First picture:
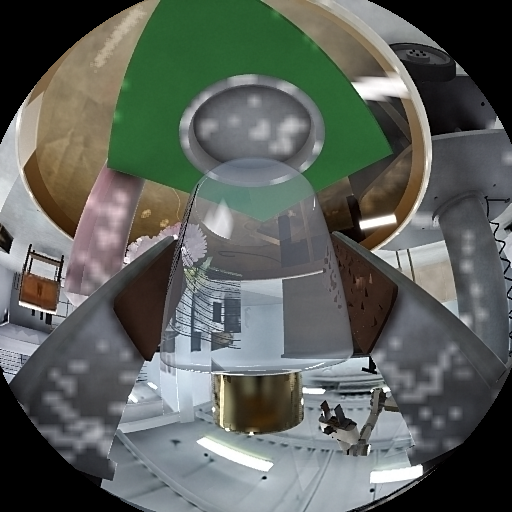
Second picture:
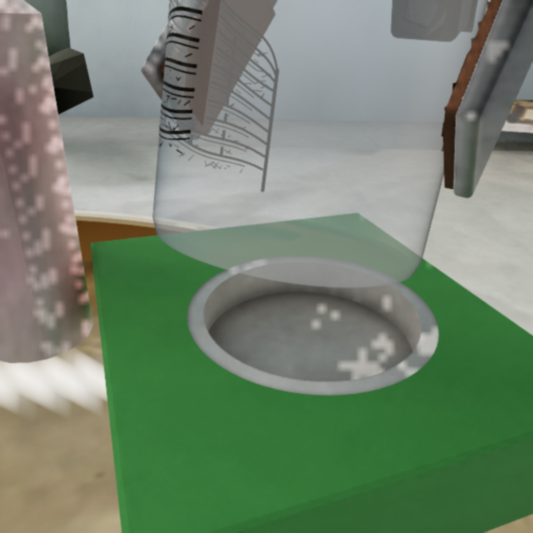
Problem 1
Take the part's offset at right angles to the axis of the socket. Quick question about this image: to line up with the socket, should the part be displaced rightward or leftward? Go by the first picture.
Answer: It should be displaced leftward.
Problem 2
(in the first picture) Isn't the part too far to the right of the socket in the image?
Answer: Yes
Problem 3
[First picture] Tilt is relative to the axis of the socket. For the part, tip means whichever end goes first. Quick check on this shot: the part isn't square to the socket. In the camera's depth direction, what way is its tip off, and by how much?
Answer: Away from the camera, 12°
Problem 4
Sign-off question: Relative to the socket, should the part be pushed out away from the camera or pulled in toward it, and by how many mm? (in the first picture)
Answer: In toward the camera, 20.6 mm
